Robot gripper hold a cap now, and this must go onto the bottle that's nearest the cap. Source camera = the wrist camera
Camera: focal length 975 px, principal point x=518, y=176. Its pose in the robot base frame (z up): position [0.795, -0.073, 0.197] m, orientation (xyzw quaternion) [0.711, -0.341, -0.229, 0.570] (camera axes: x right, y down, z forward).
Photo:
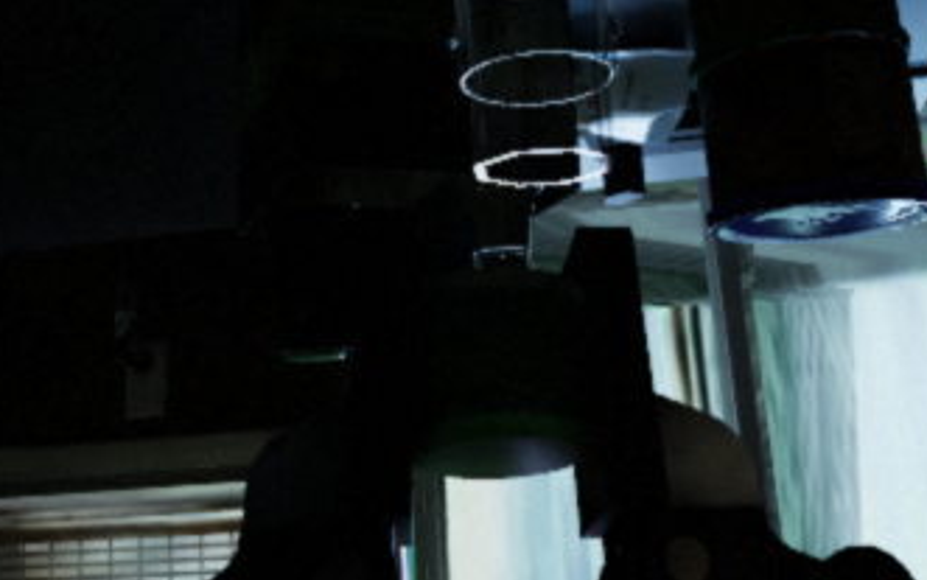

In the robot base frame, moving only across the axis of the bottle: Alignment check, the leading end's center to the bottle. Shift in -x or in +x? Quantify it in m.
+x, 0.0054 m
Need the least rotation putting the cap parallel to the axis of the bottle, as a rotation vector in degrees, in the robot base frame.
[11, -12, 0]
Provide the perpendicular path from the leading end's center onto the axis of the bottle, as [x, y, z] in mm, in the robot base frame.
[5.4, -6.0, 0.0]
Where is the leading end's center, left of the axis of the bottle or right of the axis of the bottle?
Left
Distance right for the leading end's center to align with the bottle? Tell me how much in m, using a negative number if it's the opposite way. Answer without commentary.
+0.0081
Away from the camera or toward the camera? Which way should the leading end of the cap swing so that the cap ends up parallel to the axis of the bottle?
Toward
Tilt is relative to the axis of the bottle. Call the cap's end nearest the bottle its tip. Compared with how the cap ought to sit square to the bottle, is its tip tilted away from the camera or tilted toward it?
Away from the camera
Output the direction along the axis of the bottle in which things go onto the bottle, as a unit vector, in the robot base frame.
[0.00, 0.00, -1.00]
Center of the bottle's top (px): x=544, y=168
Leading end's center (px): x=494, y=305
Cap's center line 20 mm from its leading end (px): x=501, y=453
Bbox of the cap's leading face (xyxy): [399, 264, 588, 339]
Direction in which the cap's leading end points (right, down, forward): [-0.06, -0.86, 0.50]
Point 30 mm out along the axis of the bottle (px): x=560, y=387
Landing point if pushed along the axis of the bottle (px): x=486, y=172
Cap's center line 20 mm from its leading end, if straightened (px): x=503, y=458
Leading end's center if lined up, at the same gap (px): x=554, y=301
